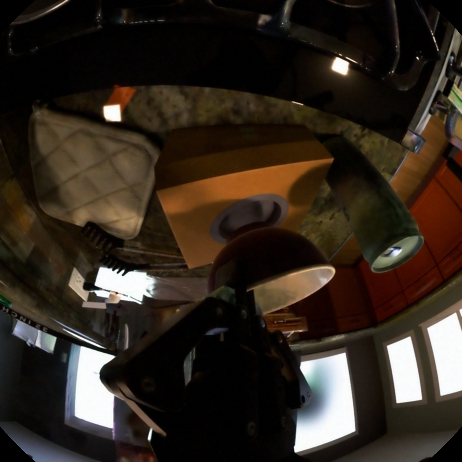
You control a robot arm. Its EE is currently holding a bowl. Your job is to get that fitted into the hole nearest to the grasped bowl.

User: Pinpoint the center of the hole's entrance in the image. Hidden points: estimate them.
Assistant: (250, 222)

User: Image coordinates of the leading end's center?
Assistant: (250, 238)

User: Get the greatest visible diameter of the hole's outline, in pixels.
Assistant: 67 px

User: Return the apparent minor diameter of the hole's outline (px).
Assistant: 33 px

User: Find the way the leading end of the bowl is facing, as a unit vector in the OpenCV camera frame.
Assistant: [-0.26, -0.79, 0.55]

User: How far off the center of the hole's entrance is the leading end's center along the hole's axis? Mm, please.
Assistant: 18.7 mm

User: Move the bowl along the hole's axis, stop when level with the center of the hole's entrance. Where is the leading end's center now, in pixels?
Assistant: (244, 222)

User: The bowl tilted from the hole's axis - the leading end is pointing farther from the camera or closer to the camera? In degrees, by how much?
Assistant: farther, 4°

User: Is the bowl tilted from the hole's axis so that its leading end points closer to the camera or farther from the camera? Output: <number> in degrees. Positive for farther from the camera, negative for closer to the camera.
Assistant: 4
